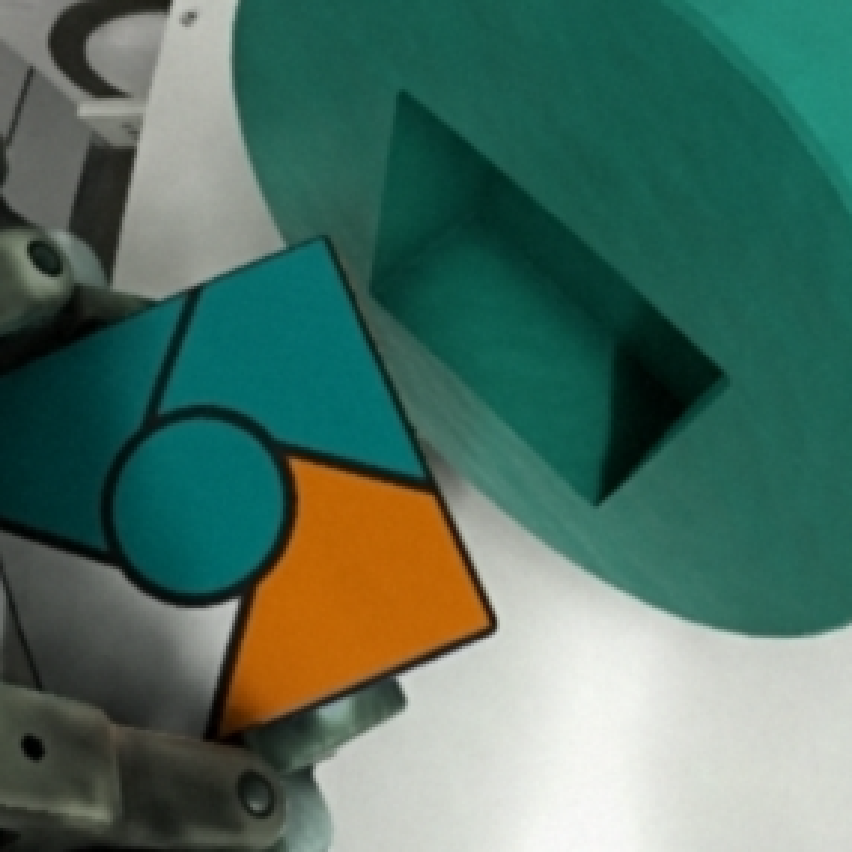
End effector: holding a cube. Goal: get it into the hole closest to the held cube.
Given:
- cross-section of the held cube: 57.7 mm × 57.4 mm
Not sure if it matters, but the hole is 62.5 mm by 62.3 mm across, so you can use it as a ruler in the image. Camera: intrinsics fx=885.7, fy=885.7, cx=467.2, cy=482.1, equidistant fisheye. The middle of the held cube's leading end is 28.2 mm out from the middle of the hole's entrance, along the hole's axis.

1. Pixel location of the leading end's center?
(411, 468)

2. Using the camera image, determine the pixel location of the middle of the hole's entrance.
(512, 326)

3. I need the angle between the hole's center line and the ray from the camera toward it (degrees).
62.1

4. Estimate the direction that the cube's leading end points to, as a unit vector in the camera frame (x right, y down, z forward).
[0.91, -0.38, 0.13]

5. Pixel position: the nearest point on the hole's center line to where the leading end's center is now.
(390, 435)

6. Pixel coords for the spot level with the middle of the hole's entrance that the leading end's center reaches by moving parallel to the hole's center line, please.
(530, 358)

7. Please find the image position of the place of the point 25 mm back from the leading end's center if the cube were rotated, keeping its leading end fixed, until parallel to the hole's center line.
(294, 577)

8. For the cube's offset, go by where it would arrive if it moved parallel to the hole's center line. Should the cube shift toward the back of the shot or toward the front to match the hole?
Toward the front

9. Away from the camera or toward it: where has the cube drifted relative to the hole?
Away from it

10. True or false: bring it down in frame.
False

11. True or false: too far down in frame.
True

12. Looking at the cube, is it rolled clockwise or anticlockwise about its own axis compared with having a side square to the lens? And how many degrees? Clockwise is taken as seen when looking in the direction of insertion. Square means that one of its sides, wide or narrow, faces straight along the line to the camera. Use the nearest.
12.4° anticlockwise

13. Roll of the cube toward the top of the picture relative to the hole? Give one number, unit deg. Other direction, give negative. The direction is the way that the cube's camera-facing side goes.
-0.4

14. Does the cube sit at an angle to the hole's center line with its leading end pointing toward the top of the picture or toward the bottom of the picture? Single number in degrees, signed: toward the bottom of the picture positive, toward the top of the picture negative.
20.1

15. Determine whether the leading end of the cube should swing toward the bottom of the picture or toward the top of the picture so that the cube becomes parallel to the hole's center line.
Up

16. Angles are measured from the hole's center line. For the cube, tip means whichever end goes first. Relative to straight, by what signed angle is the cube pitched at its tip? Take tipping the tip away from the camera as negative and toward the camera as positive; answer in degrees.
+12.5°

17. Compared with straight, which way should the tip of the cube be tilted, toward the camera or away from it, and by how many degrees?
Away from the camera, 12.5°
